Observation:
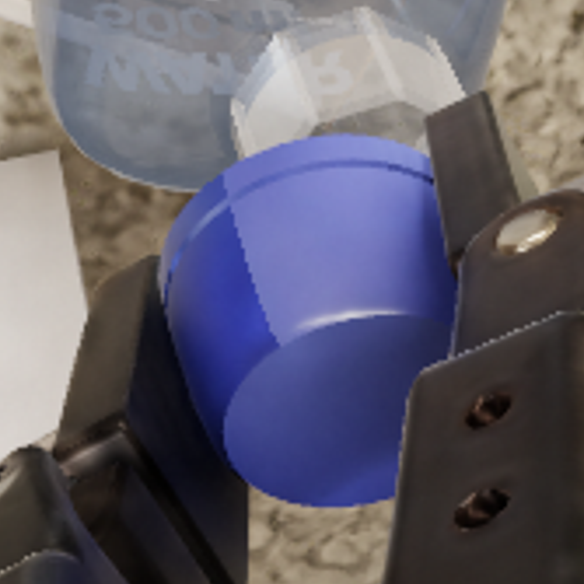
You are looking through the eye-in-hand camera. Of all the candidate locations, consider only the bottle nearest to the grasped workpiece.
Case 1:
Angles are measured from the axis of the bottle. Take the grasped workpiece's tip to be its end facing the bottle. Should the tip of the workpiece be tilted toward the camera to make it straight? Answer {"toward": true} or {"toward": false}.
{"toward": false}
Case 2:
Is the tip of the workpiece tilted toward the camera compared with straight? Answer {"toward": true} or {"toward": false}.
{"toward": true}
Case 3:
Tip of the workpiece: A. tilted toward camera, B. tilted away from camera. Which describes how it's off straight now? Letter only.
A
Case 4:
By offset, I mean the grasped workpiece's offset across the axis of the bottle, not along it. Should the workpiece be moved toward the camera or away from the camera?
away from the camera
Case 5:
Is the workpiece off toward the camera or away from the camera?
toward the camera
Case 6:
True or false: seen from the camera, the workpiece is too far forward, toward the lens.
True
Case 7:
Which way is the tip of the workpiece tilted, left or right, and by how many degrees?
Right, 2 degrees
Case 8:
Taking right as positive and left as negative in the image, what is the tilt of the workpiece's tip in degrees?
2°
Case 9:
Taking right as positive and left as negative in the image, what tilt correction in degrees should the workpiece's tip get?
-2°
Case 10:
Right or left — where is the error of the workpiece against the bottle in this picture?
Left
